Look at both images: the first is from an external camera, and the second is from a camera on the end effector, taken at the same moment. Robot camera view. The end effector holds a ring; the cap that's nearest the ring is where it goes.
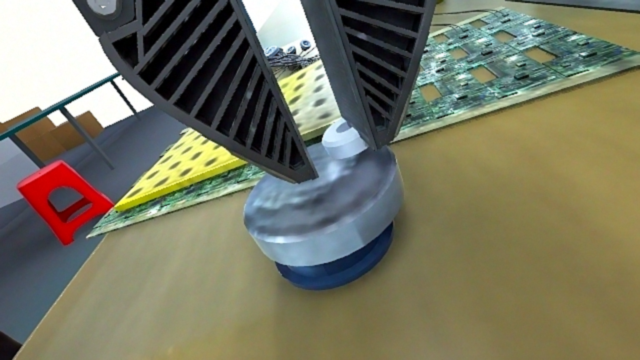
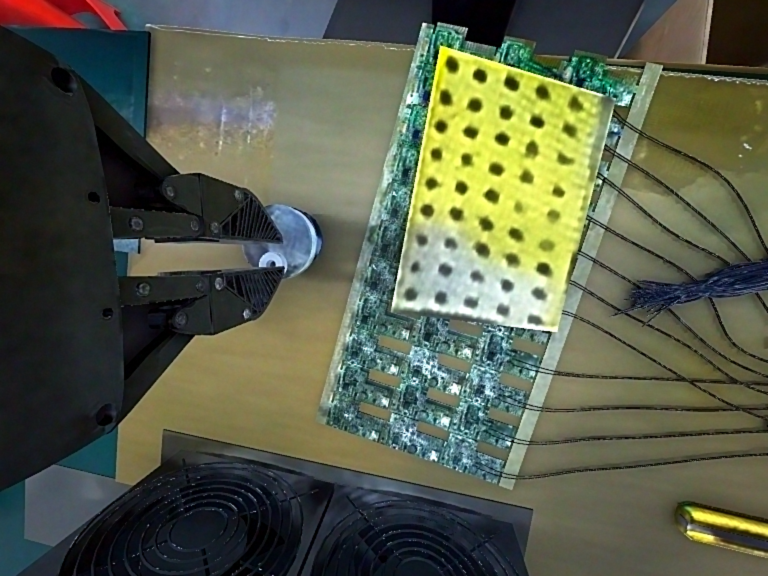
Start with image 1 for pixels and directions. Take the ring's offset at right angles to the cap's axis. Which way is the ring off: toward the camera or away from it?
Away from the camera, 2 mm.

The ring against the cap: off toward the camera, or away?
away

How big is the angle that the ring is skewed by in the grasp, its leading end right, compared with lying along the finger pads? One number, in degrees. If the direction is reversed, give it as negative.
+7

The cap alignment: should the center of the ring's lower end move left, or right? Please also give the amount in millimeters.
14 mm left

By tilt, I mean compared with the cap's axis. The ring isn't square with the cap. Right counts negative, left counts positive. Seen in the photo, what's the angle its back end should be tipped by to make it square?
-6°

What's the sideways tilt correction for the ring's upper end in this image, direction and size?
Right, 6°

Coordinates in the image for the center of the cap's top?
[314, 179]

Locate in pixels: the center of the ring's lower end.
[353, 140]

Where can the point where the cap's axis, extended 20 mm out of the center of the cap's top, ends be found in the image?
[284, 117]

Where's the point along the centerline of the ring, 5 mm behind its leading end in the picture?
[345, 126]

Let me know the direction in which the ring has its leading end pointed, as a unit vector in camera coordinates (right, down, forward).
[0.47, 0.74, 0.47]

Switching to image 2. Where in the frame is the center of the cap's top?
[275, 242]

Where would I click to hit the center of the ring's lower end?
[274, 265]

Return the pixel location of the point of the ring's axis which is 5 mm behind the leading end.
[271, 264]

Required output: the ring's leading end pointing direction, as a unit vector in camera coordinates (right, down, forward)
[0.10, 0.02, 0.99]

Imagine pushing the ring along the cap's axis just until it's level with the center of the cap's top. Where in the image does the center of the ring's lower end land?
[278, 265]

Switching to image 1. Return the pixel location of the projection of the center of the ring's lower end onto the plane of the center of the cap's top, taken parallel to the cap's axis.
[359, 155]
